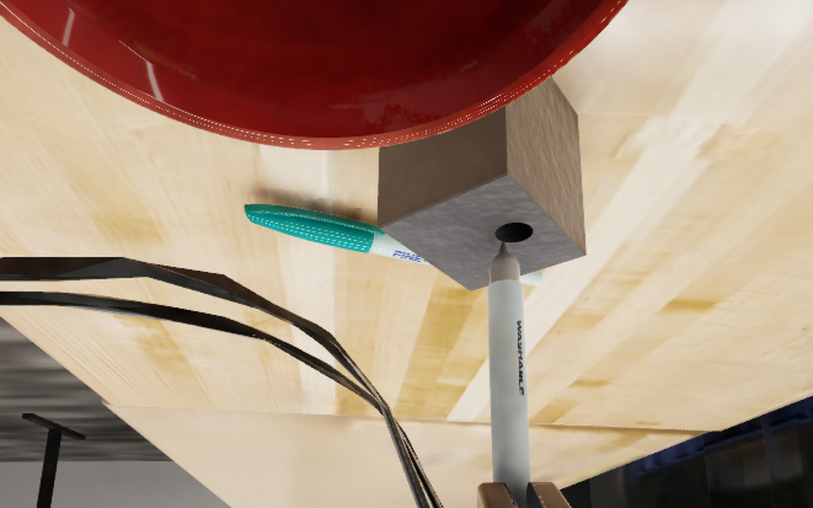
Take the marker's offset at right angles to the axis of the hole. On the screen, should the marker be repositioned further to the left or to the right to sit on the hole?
It should be repositioned further to the right.
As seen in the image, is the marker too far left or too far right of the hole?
Too far left
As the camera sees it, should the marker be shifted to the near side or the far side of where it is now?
the near side
